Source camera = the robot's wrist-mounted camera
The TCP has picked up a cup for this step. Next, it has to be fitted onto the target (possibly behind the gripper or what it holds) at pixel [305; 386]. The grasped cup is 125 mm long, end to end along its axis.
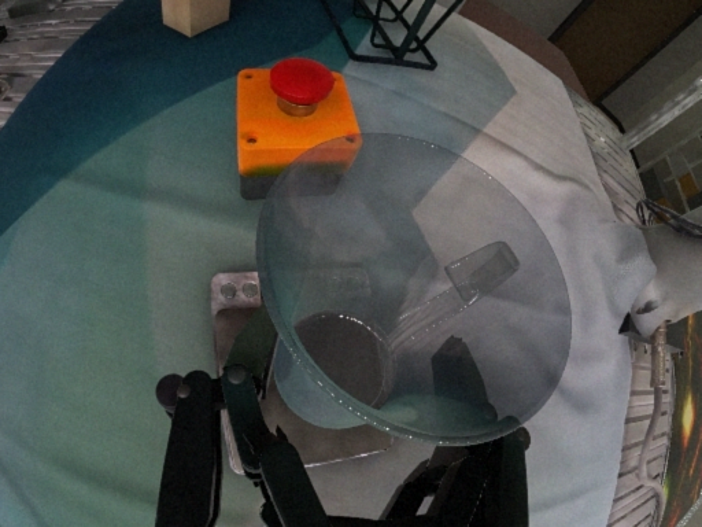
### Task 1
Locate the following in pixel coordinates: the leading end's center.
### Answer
(335, 368)

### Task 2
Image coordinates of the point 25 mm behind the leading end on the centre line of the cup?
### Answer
(345, 358)

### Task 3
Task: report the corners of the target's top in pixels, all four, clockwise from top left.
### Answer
(213, 308), (371, 297), (393, 447), (234, 475)

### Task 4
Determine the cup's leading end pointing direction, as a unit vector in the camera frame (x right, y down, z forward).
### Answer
[-0.26, 0.51, 0.82]

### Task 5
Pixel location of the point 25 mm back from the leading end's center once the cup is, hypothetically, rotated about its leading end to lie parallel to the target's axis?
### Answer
(347, 368)

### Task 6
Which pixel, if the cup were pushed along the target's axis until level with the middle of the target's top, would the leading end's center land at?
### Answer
(331, 368)

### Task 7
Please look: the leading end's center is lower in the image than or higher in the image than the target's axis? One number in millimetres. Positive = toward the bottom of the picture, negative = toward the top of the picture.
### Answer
-11.0

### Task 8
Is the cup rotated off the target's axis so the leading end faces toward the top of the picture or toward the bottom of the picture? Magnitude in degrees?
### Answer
13° down

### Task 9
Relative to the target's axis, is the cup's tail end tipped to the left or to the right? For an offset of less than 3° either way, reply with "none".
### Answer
none
